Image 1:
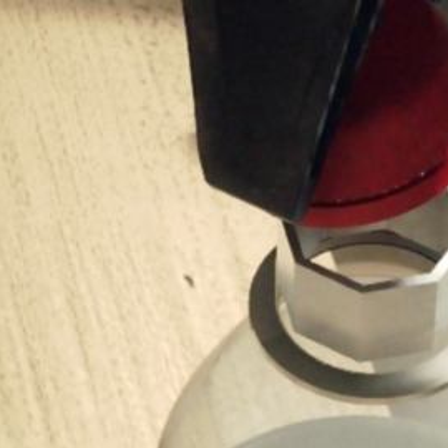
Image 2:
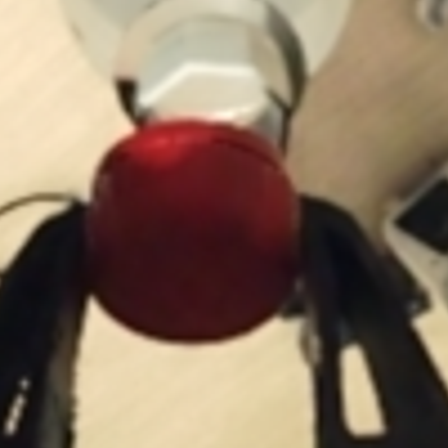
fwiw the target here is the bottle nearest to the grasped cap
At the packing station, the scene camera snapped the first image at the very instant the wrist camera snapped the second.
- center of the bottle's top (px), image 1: (375, 219)
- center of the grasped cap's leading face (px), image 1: (356, 150)
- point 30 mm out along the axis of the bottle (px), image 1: (381, 44)
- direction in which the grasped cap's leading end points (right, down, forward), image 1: [0.16, 0.72, 0.68]
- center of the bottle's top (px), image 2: (213, 133)
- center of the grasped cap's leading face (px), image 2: (192, 188)
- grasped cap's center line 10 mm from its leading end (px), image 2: (192, 246)
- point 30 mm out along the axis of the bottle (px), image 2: (221, 273)
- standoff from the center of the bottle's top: 7.3 mm
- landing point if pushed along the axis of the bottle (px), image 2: (191, 158)
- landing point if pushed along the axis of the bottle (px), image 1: (355, 190)
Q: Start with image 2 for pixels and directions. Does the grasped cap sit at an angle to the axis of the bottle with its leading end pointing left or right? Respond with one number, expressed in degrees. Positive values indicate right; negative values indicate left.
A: 1
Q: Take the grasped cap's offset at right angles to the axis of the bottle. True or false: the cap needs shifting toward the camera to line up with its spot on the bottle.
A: True
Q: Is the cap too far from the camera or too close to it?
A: Too far from the camera, by 4.6 mm.
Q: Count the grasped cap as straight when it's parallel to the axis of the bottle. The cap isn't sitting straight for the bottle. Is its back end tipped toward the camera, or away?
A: Away
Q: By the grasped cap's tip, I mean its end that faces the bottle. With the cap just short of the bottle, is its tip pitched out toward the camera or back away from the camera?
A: Out toward the camera
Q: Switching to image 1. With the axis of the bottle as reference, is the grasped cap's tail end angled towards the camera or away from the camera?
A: away
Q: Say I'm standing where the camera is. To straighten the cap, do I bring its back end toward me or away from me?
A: Toward
